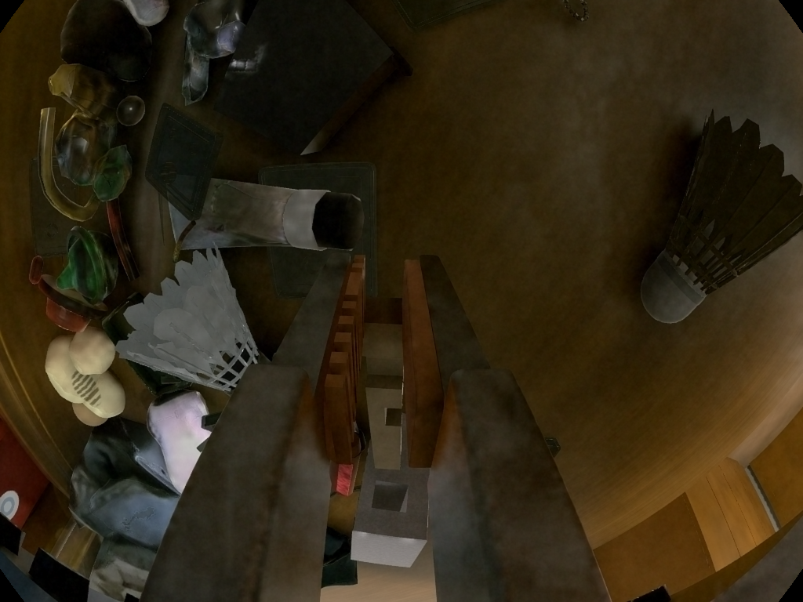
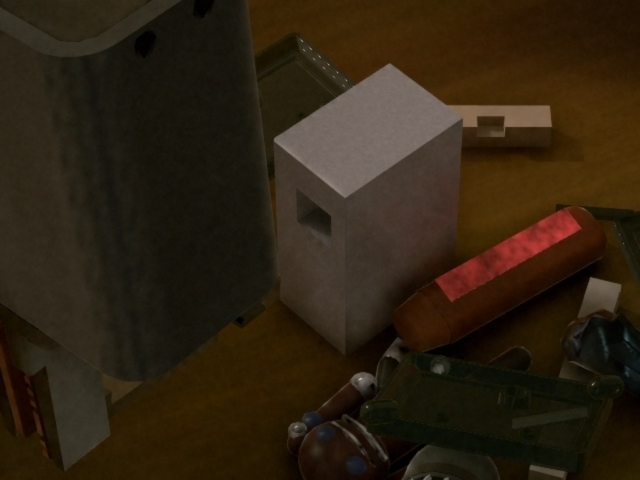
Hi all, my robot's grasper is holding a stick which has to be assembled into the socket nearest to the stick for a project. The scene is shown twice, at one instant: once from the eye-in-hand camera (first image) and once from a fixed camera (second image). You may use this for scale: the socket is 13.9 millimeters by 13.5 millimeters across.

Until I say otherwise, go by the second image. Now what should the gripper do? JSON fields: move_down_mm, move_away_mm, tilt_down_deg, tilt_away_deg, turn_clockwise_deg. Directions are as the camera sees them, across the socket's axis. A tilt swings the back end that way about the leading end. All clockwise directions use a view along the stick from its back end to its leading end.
{"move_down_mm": -6.2, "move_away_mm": -2.7, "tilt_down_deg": 0, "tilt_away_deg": 11, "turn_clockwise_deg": 2}
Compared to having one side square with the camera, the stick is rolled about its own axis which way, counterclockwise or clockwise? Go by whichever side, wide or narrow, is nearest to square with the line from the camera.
counterclockwise
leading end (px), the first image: (388, 458)
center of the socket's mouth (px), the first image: (390, 496)
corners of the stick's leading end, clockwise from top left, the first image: (377, 447), (401, 449), (399, 469), (374, 468)
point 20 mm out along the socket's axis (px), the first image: (396, 472)
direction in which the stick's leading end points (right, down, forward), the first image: [-0.02, 0.79, 0.61]
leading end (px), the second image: (267, 278)
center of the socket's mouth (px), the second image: (313, 218)
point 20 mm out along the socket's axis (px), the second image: (257, 256)
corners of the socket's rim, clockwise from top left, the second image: (296, 187), (331, 216), (331, 249), (297, 221)
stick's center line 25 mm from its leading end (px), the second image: (202, 323)
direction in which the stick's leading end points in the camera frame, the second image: [0.66, -0.46, 0.60]
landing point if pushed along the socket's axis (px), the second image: (323, 240)
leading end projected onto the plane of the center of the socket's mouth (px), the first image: (383, 483)
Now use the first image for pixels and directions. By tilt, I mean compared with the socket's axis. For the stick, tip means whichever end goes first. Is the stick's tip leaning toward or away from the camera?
It's leaning away from the camera.
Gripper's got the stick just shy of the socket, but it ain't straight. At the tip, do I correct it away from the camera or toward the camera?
Toward
